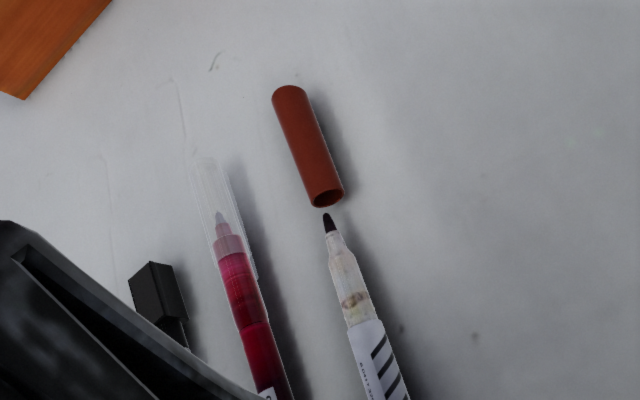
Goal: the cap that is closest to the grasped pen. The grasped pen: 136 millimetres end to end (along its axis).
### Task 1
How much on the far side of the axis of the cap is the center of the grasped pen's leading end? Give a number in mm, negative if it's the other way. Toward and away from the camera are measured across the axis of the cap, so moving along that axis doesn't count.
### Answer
+1.6
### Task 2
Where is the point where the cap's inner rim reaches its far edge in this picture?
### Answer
(330, 204)
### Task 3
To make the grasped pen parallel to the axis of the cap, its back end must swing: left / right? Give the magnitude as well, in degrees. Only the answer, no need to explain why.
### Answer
right, 2°
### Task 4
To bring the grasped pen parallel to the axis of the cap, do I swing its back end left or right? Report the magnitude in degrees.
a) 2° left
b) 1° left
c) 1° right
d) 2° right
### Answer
d
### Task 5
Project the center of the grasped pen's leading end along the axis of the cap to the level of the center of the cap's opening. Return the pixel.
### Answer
(321, 203)
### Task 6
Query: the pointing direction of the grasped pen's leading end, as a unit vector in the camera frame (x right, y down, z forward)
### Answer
[-0.29, -0.84, 0.46]
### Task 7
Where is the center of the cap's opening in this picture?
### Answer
(328, 198)
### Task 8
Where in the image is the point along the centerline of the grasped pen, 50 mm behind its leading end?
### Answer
(380, 374)
